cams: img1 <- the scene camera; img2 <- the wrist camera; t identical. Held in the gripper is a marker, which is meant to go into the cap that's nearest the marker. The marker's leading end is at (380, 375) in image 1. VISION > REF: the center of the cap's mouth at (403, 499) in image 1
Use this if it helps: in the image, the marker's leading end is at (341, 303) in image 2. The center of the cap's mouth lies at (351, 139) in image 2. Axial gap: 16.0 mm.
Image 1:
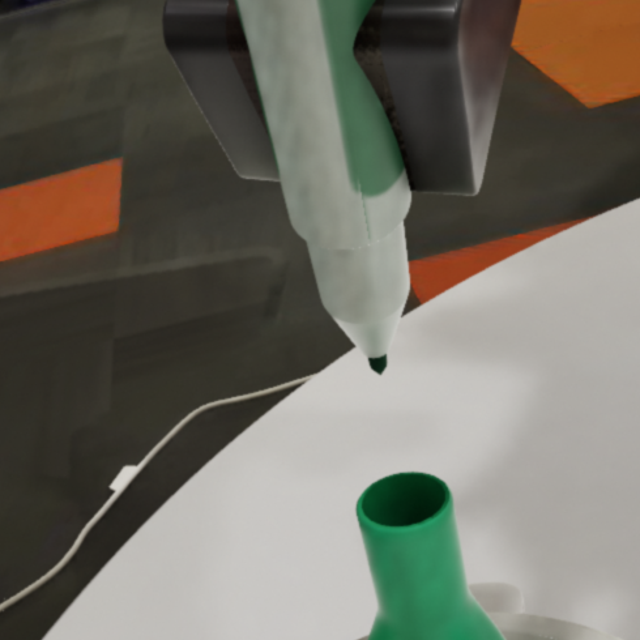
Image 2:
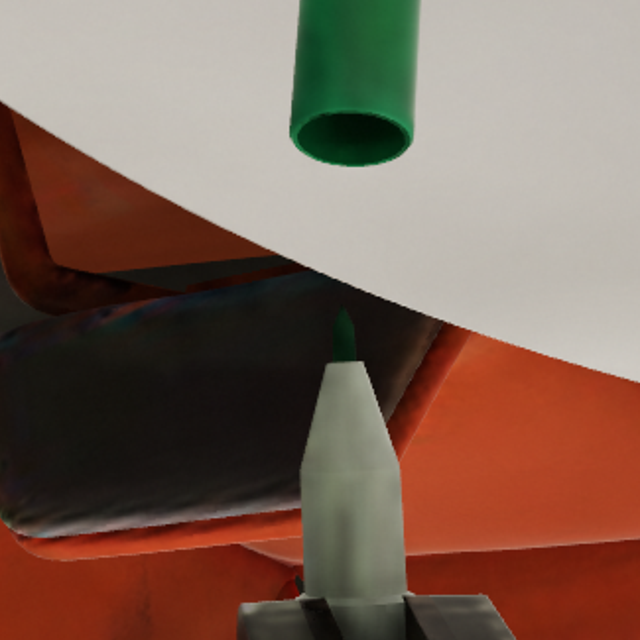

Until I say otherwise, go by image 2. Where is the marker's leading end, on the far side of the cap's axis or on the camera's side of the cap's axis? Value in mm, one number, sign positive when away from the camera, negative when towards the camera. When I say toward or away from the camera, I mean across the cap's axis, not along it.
-0.5

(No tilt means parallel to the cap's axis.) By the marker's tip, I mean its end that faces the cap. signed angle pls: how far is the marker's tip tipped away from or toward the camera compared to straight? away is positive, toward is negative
-23°

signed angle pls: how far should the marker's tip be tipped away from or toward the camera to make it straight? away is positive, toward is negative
+23°

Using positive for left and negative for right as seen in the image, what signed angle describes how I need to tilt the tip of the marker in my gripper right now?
-6°

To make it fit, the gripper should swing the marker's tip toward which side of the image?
Right
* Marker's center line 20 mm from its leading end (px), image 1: (356, 243)
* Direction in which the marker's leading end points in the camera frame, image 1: [0.22, 0.51, 0.83]
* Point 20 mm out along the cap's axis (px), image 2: (337, 348)
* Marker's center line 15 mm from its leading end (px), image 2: (350, 480)
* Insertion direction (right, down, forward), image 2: [0.13, -0.92, 0.37]
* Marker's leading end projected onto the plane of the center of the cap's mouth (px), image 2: (352, 136)
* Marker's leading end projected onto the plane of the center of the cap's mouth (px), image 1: (404, 497)

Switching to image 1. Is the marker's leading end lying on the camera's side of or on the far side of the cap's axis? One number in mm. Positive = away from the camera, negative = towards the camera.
0.4
